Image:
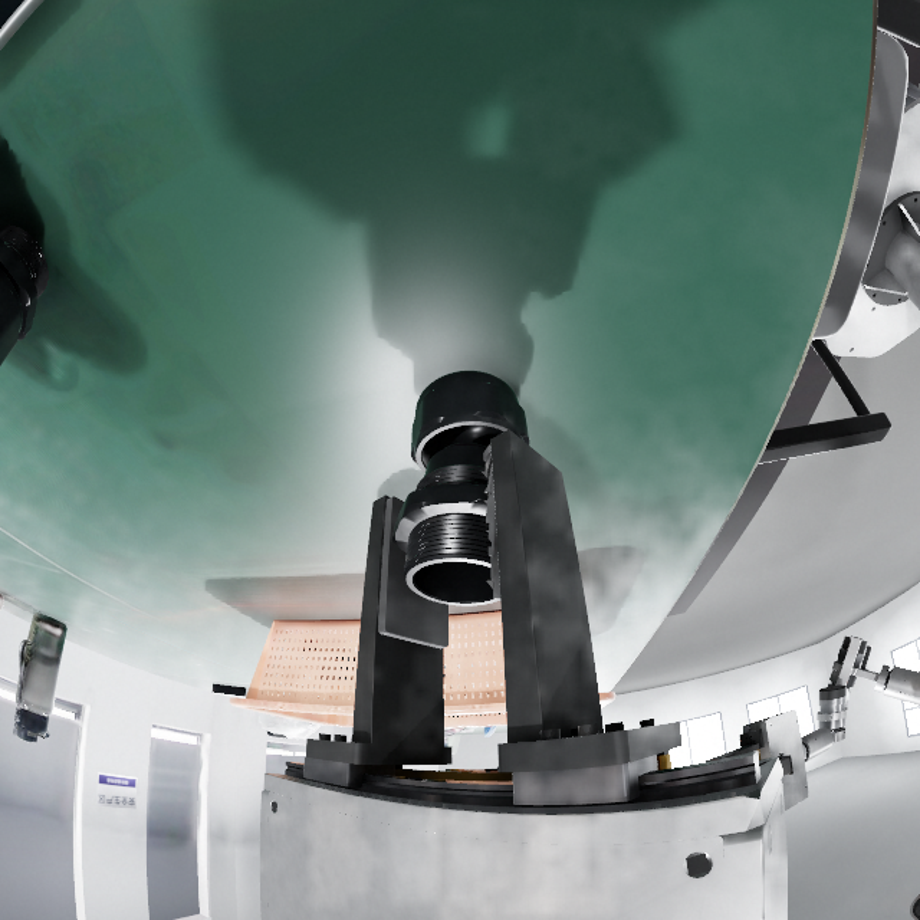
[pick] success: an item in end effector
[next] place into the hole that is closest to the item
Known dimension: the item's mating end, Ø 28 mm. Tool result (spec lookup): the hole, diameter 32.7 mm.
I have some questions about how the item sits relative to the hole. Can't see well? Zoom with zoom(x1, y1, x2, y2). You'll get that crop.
zoom(310, 420, 610, 720)
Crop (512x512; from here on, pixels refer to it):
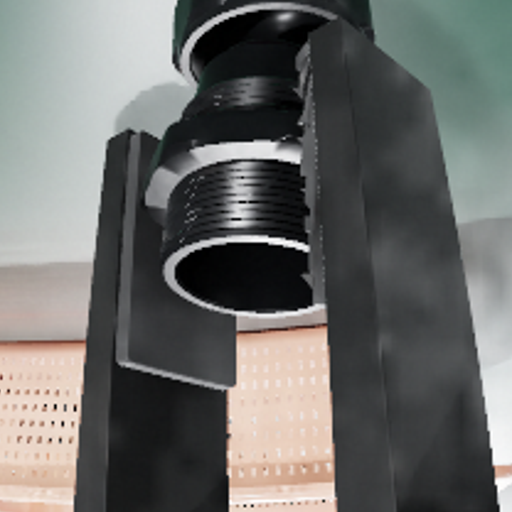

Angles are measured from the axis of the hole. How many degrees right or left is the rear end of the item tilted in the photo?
5° left.

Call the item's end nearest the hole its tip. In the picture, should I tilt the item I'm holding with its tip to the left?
Yes

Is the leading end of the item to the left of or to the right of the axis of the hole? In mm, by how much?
0.9 mm left

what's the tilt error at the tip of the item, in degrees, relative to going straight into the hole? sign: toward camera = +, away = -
-6°

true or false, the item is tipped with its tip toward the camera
false

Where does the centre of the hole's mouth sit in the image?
(273, 63)

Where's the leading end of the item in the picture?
(269, 72)

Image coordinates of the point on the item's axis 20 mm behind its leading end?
(264, 155)

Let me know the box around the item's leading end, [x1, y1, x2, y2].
[213, 33, 326, 107]

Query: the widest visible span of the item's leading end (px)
113

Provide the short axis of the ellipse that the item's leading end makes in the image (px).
74

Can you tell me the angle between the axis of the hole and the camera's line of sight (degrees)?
54

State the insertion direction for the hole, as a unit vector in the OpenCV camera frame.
[-0.03, -0.81, 0.58]

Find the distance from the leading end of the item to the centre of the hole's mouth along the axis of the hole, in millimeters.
2.5

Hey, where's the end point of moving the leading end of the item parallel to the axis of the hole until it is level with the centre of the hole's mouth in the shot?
(269, 62)

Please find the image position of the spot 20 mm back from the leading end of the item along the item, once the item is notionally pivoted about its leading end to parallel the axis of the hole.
(274, 160)

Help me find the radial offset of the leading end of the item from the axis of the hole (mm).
0.9
